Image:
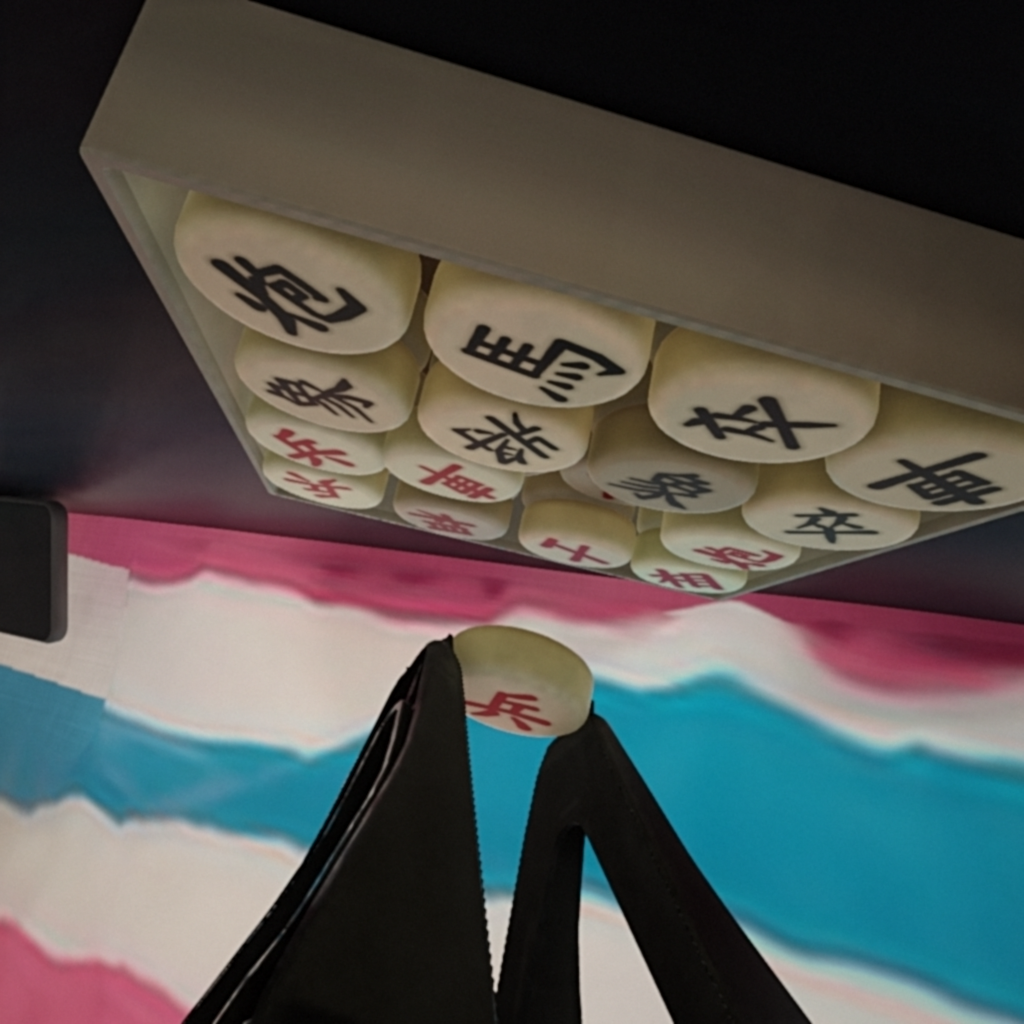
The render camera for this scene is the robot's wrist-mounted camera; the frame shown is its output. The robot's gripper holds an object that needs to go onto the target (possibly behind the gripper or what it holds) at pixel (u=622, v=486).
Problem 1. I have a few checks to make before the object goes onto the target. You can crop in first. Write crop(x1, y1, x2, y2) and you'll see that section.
crop(400, 280, 850, 730)
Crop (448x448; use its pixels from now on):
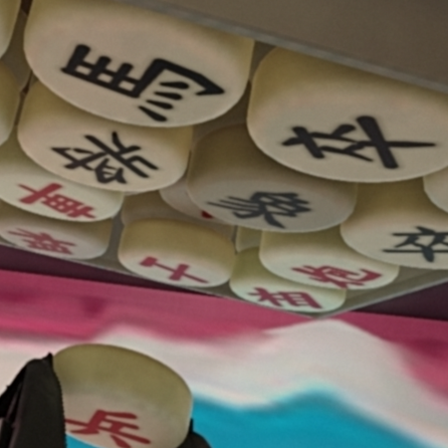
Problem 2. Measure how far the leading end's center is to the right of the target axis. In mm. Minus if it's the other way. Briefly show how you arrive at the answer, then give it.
Leading end at [121, 378], target at [221, 205]
Gap along the axis ≈ 38.1 mm
Pushed straight on, it lands at [159, 181]
Its miss has a component of 65.3 px left
Scale that way ≈ 5.1 px/mm
Offset = 65.3 / 5.1 = 12.8 mm
Answer: -12.8
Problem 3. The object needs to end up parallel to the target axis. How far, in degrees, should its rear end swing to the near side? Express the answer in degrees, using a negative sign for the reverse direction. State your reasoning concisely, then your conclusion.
If it were straight, the object would be seen about 85° from end-on
It's seen about 65° from end-on
Its rear end leans 85 - 65 = 20° to the near side, so its leading end points to the far side
Answer: -20
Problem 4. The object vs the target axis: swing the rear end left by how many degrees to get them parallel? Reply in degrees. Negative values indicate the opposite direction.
-3
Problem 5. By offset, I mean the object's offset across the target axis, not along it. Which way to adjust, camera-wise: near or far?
Far.
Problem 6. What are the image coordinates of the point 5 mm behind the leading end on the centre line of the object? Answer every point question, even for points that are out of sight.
[114, 403]
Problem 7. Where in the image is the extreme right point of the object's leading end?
[193, 396]
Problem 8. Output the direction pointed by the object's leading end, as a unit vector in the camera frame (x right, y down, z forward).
[0.25, -0.77, 0.59]
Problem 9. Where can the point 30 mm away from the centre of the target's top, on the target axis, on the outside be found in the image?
[197, 352]
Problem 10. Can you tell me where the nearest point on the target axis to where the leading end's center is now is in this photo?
[189, 395]
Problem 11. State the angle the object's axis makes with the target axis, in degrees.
21°
